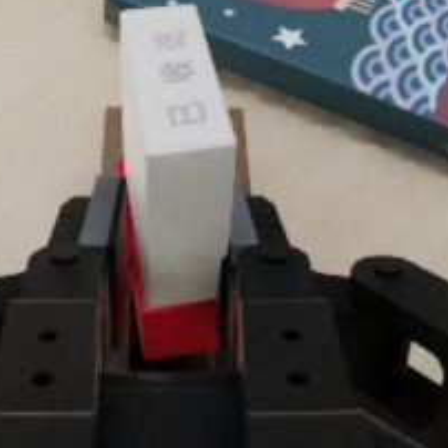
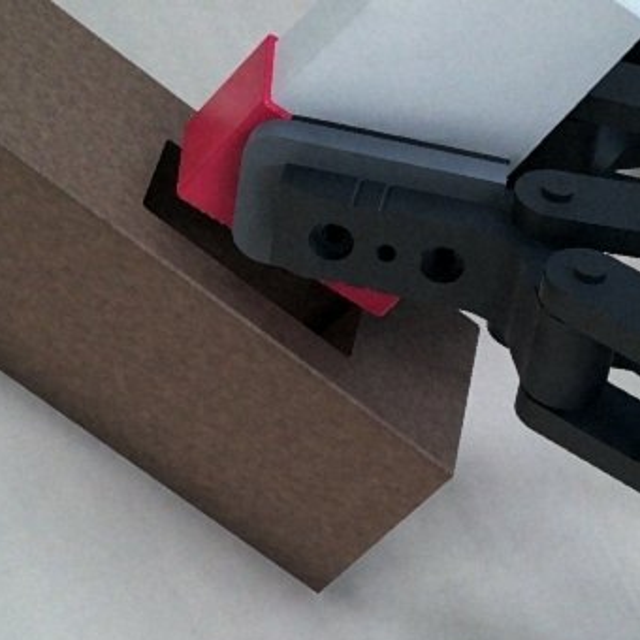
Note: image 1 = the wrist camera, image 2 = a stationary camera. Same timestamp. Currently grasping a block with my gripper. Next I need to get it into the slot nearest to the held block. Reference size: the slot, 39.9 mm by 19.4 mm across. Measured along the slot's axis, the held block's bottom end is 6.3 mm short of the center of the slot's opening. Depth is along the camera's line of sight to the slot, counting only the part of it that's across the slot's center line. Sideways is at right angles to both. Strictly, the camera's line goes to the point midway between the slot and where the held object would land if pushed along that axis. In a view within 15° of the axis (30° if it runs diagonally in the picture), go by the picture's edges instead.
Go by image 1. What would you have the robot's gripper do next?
Roll the block 8.9° clockwise, as seen from its tail end. Then slide it straight in.

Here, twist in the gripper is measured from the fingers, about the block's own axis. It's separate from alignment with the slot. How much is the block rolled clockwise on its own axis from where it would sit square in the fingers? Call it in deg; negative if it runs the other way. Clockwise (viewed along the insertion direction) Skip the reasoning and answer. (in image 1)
-9.1

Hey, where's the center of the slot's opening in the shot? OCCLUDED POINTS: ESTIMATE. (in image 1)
(169, 293)

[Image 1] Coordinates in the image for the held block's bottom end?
(170, 279)

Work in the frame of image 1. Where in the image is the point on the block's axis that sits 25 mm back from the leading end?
(171, 217)

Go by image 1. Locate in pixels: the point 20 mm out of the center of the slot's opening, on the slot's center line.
(170, 248)

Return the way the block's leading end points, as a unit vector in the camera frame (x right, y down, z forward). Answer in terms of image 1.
[-0.02, 0.72, 0.69]

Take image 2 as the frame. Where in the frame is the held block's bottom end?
(282, 221)

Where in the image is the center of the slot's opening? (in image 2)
(258, 248)

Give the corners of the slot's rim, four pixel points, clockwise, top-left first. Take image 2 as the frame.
(167, 137), (367, 288), (350, 359), (141, 205)

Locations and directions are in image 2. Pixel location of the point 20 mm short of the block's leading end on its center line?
(363, 139)

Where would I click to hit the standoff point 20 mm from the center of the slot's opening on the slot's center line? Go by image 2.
(339, 167)

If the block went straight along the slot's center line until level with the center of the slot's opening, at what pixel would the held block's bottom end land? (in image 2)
(257, 246)

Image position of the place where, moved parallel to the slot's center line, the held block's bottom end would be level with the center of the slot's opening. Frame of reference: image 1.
(170, 293)

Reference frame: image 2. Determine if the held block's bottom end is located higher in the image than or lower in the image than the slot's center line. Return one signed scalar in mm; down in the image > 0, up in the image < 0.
-0.2

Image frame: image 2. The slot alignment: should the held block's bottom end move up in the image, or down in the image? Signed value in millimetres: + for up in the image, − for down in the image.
-0.2
